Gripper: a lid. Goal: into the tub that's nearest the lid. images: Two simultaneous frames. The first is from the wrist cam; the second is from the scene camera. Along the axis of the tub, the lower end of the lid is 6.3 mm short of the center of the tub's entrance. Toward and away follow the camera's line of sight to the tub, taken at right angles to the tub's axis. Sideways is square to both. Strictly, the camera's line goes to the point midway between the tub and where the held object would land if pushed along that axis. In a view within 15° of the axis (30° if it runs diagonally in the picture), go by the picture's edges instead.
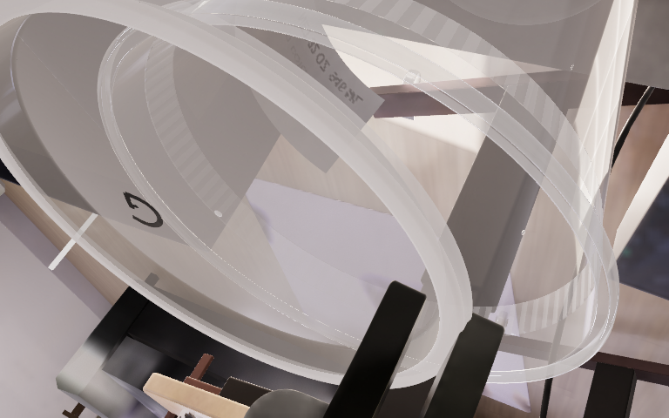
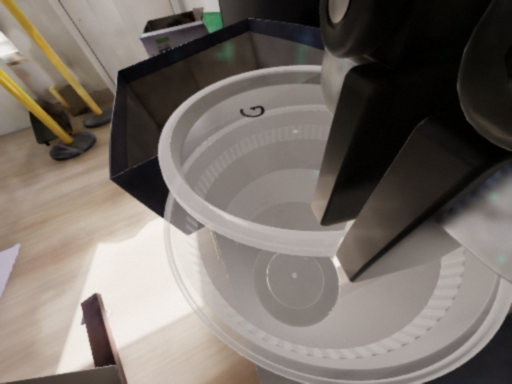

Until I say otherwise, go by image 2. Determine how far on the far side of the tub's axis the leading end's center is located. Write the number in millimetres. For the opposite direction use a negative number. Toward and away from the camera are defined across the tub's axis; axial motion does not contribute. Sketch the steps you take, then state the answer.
Image 2: leading end at (295, 132), tub at (307, 179)
Image 1: leading end at (219, 211), tub at (327, 240)
Let g be the gap along the axis, d the offset away from image 2's camera, and s the offset to the right in image 2
s ≈ -6.5 mm
In image 2 it looks 20.8 mm out along the axis: 0.68 g + 0.73 d + 0.05 s = 20.8
In image 1 it looks 6.8 mm out along the axis: 0.9 g - 0.07 d - 0.44 s = 6.8
Solving: g = 6.2 mm, d = 23.2 mm
Answer: 23.2
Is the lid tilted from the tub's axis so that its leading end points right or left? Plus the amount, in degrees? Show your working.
Leading end at (295, 132)
10 mm back along its center line: (297, 111)
If it were straight, that would be at (296, 111)
The difference has a component of 1.4 px right
At about 2.47 px/mm, that's 1.4 / 2.47 = 0.6 mm
Its back end leans asin(0.6 / 10) = 3° that way, so its leading end points left
Answer: left, 3°
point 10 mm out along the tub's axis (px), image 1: (306, 276)
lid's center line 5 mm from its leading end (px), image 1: (206, 228)
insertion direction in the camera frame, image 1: [0.45, -0.74, 0.49]
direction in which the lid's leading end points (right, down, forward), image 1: [0.44, -0.72, 0.54]
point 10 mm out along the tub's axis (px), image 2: (310, 161)
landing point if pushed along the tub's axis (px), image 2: (295, 143)
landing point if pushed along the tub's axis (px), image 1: (234, 191)
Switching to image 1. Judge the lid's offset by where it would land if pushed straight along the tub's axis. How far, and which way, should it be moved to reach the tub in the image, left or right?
23.3 mm right
